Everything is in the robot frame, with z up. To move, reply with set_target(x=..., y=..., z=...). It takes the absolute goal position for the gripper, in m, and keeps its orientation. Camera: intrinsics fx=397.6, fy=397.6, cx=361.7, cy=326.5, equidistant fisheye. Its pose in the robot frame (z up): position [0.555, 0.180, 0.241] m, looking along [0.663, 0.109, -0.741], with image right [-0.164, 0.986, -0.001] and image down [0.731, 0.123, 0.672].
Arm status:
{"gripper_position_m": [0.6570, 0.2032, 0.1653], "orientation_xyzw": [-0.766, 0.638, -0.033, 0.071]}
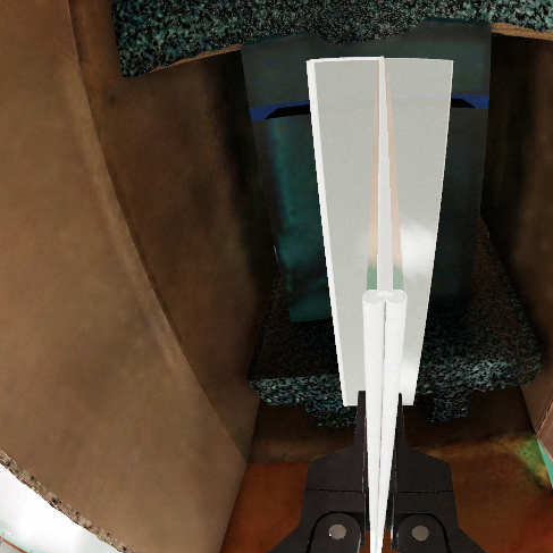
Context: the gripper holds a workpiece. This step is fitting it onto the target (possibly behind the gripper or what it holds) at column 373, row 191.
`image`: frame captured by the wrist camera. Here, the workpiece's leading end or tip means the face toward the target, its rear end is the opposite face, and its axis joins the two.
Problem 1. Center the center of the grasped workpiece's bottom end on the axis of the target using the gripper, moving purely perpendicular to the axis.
set_target(x=0.6573, y=0.2033, z=0.1653)
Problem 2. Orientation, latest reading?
[-0.766, 0.638, -0.033, 0.071]
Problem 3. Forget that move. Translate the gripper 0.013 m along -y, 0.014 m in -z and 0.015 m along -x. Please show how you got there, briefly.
Now at [0.6570, 0.2032, 0.1653]
Move by [-0.0150, -0.0130, -0.0140]
x: 0.6570 - 0.0150 = 0.6420
y: 0.2032 - 0.0130 = 0.1902
z: 0.1653 - 0.0140 = 0.1513
So: set_target(x=0.6420, y=0.1902, z=0.1513)
